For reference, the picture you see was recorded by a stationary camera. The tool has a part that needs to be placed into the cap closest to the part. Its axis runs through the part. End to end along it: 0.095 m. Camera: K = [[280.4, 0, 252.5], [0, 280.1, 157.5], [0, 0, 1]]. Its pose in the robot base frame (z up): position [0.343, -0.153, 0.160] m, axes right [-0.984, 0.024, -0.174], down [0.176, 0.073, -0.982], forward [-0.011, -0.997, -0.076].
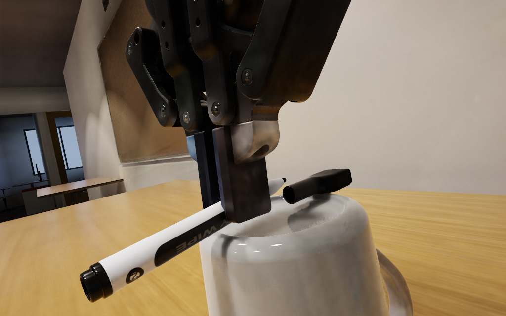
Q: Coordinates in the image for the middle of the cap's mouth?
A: (289, 195)

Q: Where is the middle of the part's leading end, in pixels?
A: (286, 178)

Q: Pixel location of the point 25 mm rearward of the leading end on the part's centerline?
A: (253, 196)

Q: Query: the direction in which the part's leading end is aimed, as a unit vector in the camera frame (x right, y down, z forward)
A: [0.68, -0.27, 0.68]

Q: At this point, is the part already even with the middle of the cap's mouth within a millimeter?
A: Yes

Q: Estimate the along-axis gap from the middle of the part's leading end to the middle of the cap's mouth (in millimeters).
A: 0

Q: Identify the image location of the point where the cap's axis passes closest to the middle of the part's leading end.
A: (289, 195)

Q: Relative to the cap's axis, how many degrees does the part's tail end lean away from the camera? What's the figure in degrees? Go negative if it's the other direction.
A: -2

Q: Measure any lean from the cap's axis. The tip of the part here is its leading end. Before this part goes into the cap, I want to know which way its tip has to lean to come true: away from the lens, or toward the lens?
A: Toward the lens

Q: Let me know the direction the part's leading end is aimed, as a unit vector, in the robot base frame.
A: [-0.72, -0.69, 0.10]

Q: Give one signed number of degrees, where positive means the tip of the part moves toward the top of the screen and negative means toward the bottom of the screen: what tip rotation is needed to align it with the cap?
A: -6

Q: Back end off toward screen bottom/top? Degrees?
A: Toward screen bottom, 6°

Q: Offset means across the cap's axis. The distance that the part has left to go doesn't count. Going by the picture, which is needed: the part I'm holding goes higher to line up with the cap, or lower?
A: lower

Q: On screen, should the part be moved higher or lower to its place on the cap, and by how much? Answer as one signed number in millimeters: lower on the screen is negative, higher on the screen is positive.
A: -8 mm

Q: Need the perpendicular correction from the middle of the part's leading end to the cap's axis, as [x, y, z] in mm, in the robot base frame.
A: [-0.1, 0.0, -8.7]

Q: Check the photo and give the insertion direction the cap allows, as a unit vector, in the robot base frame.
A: [-0.77, -0.64, 0.01]

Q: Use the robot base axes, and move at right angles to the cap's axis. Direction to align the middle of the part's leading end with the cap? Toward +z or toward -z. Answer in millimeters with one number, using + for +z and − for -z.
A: -9
